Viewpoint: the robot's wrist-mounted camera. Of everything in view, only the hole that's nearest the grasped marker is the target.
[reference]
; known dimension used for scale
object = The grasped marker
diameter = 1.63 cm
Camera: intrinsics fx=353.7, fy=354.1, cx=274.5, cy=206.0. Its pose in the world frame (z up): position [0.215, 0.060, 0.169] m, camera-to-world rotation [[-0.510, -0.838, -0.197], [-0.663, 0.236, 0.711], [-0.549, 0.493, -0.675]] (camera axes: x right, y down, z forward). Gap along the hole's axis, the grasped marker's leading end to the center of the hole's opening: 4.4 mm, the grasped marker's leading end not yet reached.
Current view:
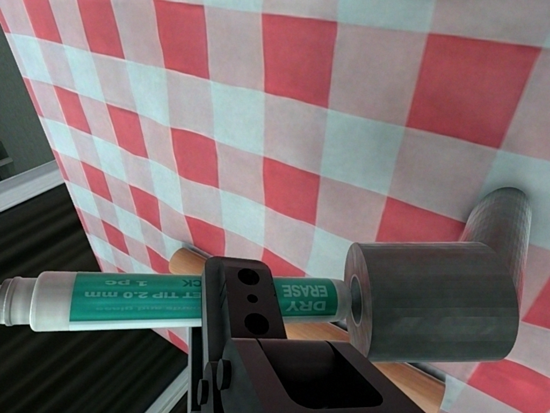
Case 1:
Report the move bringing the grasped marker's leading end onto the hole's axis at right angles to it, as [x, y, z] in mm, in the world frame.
[1.7, -3.5, 2.5]
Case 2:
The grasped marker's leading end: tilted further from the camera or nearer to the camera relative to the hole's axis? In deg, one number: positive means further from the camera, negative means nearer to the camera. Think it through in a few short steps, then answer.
If it were straight, the grasped marker would be seen about 79° from end-on
It's seen about 56° from end-on
Its tail end leans 79 - 56 = 23° nearer to the camera, so its leading end points further from the camera
Final answer: 23
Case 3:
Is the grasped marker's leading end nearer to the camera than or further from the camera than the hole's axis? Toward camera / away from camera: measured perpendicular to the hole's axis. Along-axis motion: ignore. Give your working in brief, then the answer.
Leading end at [341, 299], hole at [355, 299]
Gap along the axis ≈ 4.4 mm
Pushed straight in, it lands at [352, 299]
Its miss has a component of 2.8 px further from the camera
Scale that way ≈ 0.62 px/mm
Offset = 2.8 / 0.62 = 4.5 mm
Final answer: further
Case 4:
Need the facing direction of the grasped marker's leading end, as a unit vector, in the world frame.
[-0.63, -0.31, -0.72]
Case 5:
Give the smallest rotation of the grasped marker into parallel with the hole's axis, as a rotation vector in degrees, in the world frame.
[-17, 1, 15]
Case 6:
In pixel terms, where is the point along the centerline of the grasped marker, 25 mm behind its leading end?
[282, 299]
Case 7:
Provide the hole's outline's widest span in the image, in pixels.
48
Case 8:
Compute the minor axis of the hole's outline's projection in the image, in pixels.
11
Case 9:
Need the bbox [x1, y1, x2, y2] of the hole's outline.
[350, 276, 361, 324]
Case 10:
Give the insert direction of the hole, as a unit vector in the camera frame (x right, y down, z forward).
[1.00, 0.00, 0.02]
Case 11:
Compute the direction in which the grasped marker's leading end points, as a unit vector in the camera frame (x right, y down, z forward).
[0.92, 0.10, 0.39]
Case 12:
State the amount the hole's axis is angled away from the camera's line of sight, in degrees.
77
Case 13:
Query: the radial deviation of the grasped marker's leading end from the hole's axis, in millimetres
4.6
